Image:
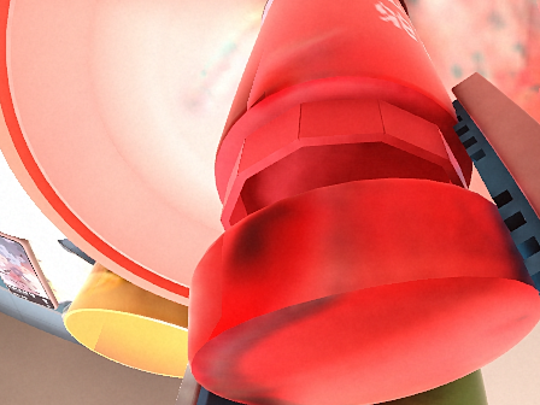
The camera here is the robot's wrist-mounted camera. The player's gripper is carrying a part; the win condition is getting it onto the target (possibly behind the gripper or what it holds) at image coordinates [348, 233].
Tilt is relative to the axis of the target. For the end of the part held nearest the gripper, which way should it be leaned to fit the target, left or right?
left
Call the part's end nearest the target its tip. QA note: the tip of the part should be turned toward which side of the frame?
Right
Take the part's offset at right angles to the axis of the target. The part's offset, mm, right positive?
0.9 mm
